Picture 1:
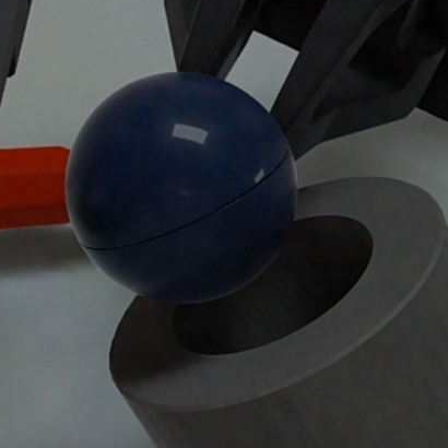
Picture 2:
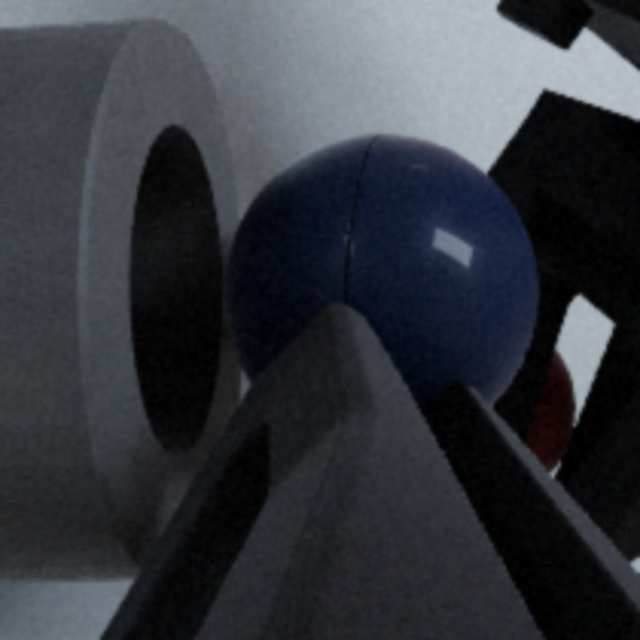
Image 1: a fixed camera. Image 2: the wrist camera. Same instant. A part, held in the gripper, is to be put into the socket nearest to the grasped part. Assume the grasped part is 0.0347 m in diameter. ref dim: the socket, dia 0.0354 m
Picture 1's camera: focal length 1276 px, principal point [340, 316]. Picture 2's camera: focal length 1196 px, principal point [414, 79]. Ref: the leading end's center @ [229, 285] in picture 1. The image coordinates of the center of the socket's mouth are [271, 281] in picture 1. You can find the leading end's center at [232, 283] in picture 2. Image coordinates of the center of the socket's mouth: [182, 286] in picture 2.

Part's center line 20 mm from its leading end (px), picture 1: [175, 173]
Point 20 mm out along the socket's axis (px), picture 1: [215, 179]
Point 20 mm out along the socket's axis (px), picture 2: [363, 278]
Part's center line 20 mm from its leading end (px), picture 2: [404, 290]
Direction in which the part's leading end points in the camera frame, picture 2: [-0.98, 0.00, 0.18]
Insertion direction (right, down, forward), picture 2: [-0.99, 0.06, 0.08]
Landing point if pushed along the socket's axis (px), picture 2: [197, 285]
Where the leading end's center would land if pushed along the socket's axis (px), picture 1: [241, 305]
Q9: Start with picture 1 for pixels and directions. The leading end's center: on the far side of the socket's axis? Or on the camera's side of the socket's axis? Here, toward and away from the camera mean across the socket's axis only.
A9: Camera's side
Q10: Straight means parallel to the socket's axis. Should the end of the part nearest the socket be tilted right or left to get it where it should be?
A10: right
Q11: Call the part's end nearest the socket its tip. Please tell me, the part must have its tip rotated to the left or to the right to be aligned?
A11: To the right.
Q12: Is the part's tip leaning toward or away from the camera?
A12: It's leaning toward the camera.
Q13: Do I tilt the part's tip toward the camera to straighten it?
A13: No.
